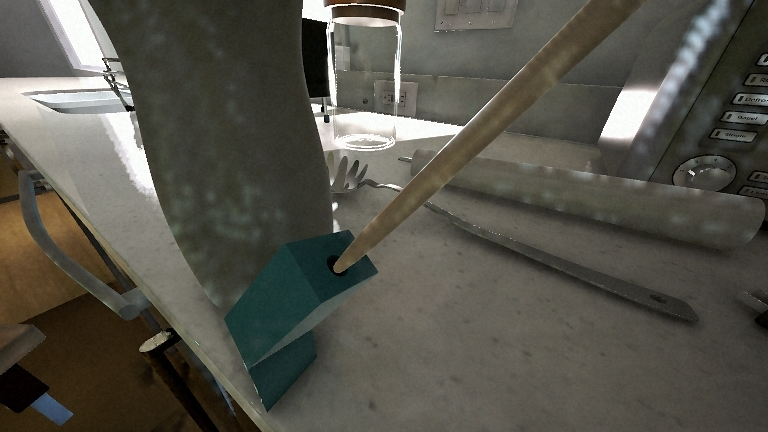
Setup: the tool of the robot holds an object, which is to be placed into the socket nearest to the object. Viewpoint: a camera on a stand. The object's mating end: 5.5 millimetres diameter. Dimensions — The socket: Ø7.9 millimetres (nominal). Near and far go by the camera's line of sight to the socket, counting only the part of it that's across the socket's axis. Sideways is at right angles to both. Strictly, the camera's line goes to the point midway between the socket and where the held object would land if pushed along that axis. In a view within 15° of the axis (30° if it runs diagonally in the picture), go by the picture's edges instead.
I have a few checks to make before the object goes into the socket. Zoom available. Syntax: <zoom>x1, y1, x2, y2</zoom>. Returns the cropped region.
<zoom>250, 240, 390, 380</zoom>
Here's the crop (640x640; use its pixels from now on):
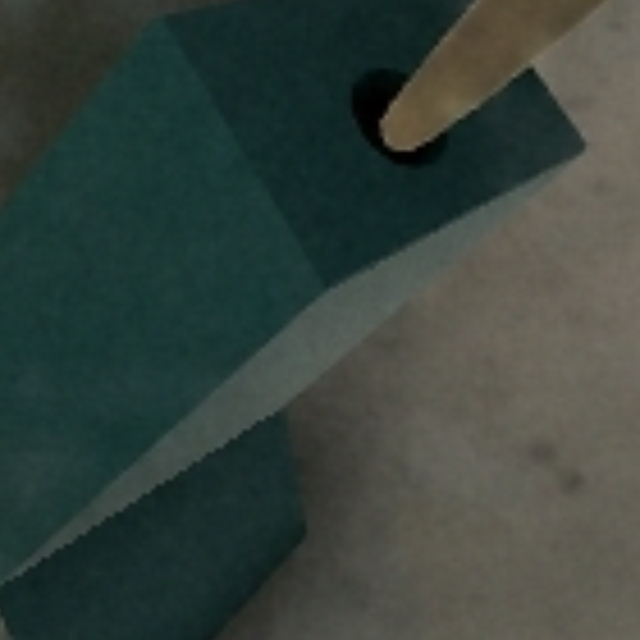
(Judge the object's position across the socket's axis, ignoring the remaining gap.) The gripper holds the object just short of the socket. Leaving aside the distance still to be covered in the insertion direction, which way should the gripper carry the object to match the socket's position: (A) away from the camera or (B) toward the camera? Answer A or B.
A
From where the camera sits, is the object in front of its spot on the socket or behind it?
in front
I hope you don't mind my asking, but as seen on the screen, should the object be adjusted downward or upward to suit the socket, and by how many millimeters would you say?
Upward, 0.7 mm
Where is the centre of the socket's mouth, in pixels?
(400, 116)
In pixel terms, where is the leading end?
(393, 138)
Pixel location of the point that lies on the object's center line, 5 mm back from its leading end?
(442, 91)
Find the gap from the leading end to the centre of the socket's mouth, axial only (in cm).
0.72
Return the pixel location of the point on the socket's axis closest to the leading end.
(461, 57)
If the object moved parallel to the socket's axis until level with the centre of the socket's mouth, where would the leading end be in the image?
(328, 201)
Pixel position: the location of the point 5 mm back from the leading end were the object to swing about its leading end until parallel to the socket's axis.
(442, 91)
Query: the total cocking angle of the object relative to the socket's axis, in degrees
1
